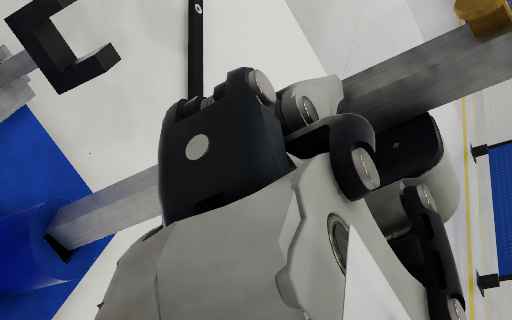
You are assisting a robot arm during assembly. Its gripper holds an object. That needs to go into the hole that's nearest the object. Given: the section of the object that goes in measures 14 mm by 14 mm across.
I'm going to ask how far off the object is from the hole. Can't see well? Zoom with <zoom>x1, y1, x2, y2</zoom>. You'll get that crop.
<zoom>10, 140, 160, 290</zoom>
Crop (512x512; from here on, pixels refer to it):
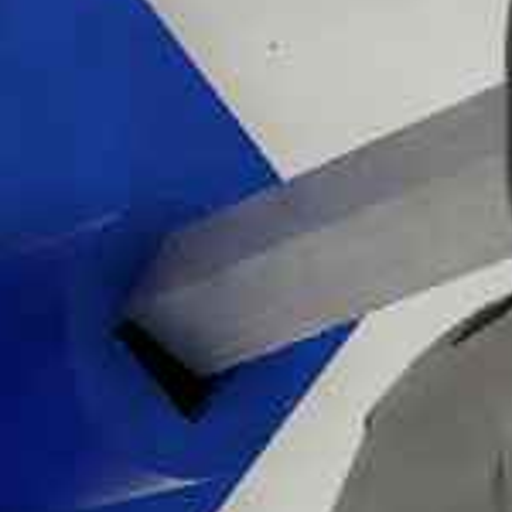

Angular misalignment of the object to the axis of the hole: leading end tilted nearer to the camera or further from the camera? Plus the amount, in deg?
1° further

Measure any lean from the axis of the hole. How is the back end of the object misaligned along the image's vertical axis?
Tilted up

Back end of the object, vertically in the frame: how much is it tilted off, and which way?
4°, up

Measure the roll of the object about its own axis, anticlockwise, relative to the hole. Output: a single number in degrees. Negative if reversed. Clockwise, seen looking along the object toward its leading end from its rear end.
9

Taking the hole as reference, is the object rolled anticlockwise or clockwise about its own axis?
Anticlockwise
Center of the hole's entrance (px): [188, 337]
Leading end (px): [184, 306]
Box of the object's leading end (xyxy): [118, 231, 246, 381]
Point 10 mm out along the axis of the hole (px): [241, 322]
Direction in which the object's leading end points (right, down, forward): [-0.80, 0.33, 0.51]
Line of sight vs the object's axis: 40°
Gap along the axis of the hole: 1.2 mm
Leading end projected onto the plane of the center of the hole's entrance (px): [178, 308]
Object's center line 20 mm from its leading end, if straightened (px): [292, 272]
